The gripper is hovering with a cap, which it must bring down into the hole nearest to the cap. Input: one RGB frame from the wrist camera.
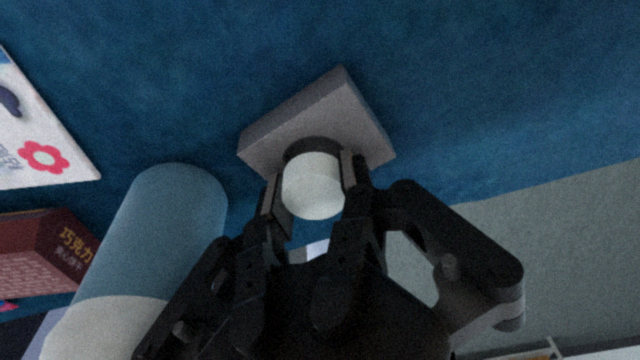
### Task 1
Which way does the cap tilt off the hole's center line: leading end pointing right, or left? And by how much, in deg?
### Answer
2.7° right
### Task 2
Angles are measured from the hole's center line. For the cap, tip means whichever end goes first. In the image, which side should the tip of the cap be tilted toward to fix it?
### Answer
Left
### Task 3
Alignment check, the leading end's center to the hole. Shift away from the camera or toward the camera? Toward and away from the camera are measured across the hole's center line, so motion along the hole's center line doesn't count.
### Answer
toward
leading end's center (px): (314, 177)
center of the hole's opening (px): (314, 162)
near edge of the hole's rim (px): (312, 135)
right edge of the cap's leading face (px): (346, 175)
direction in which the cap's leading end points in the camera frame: [-0.03, -0.66, 0.75]
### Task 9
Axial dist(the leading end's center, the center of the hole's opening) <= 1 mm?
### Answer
no
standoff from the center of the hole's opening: 10.6 mm
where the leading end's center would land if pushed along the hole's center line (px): (313, 165)
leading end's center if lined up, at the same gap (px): (315, 174)
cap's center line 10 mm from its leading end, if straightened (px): (315, 189)
